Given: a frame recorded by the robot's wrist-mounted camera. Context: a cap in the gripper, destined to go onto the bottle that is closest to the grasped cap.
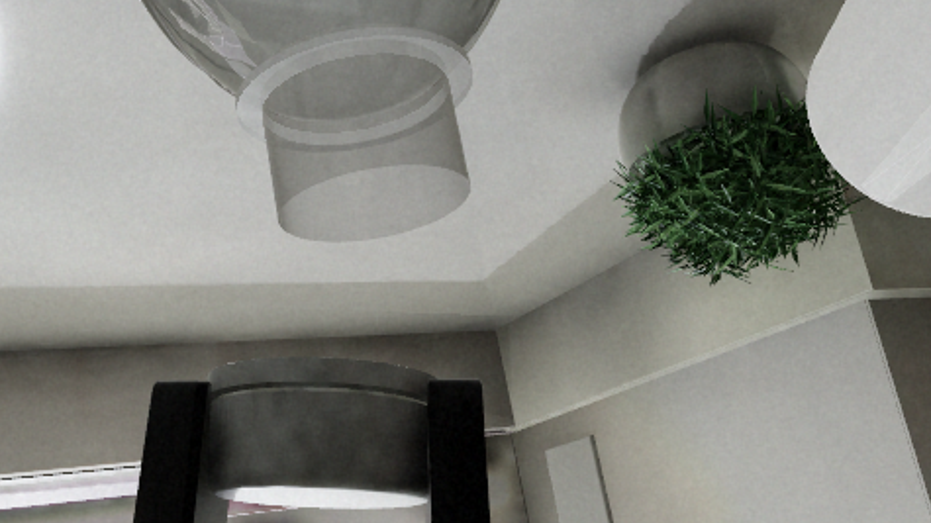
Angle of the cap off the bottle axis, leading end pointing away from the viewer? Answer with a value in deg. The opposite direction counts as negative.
0
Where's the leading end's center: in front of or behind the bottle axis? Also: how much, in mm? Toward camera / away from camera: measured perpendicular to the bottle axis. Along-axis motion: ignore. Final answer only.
5.5 mm behind
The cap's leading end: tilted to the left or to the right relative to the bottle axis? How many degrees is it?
11° right
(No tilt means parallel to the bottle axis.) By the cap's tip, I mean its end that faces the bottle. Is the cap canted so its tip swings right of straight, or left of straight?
Right
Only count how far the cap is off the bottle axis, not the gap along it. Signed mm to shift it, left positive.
-10.0 mm
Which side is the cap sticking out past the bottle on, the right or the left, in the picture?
left
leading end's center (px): (325, 382)
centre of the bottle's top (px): (356, 103)
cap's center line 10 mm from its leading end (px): (322, 459)
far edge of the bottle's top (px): (360, 152)
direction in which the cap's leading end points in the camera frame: [0.03, -0.96, 0.27]
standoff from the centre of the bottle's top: 35.8 mm
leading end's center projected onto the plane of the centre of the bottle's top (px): (286, 132)
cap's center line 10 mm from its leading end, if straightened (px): (337, 458)
